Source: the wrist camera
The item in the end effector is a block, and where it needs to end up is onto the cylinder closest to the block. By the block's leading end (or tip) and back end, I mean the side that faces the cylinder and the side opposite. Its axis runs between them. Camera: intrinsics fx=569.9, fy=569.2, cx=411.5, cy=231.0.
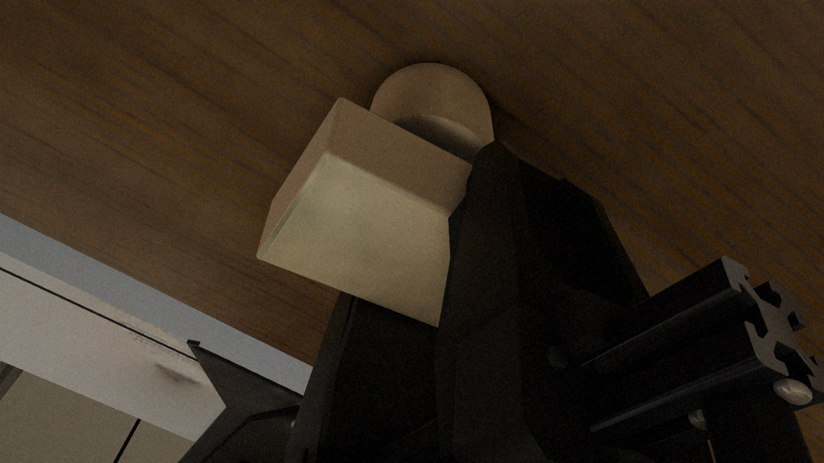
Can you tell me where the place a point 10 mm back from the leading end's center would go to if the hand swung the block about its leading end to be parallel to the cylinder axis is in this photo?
[445, 251]

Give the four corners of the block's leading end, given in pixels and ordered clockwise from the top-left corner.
[339, 93], [616, 238], [517, 306], [271, 200]

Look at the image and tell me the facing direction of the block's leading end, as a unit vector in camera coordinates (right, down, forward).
[0.07, -0.76, 0.65]

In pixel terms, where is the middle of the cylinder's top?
[426, 183]

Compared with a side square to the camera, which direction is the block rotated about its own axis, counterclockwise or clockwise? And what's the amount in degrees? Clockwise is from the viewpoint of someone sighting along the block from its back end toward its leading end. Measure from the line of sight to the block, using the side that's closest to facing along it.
Clockwise, 32°

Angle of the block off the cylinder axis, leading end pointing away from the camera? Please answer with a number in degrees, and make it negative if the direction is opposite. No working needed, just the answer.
-13

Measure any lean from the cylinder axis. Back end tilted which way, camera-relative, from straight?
Away from the camera.

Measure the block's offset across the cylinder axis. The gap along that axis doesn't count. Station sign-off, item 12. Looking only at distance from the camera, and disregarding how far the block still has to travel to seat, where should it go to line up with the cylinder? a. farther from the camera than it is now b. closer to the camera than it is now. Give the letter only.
b

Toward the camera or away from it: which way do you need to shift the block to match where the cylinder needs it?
Toward

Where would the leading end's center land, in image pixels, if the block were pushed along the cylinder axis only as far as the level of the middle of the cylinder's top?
[446, 199]

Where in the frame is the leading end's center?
[445, 220]

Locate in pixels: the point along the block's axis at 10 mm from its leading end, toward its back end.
[444, 260]

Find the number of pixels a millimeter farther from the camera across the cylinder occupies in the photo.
4.2
